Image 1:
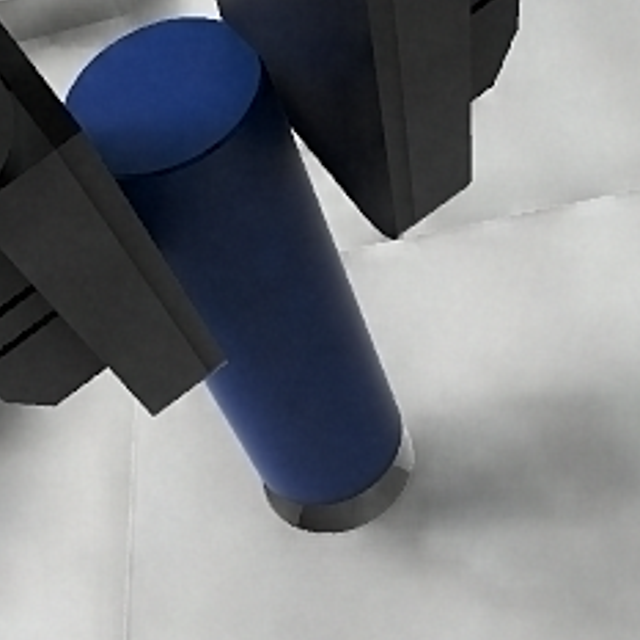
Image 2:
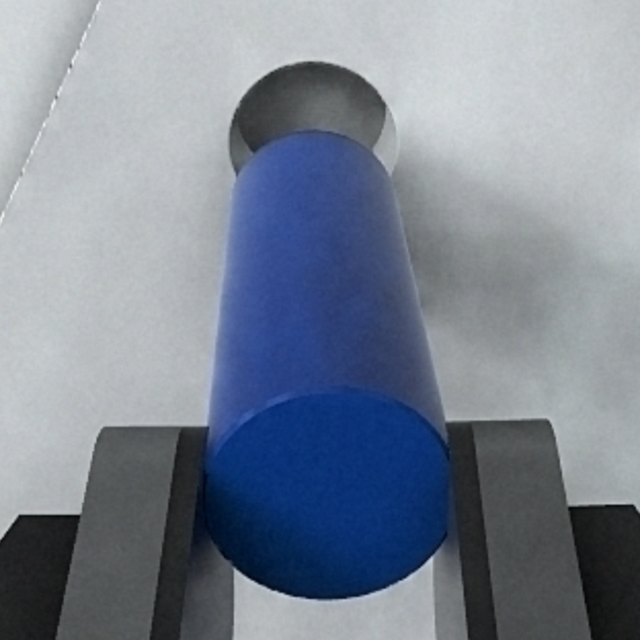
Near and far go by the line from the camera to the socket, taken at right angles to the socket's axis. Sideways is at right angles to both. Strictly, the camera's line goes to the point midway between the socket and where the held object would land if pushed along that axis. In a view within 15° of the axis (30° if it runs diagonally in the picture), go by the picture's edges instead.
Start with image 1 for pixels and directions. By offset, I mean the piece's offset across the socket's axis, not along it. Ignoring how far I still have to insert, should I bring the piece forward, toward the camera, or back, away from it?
I should bring it back.
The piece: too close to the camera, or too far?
Too close
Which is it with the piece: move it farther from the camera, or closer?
Move it farther from the camera, 3.2 mm.
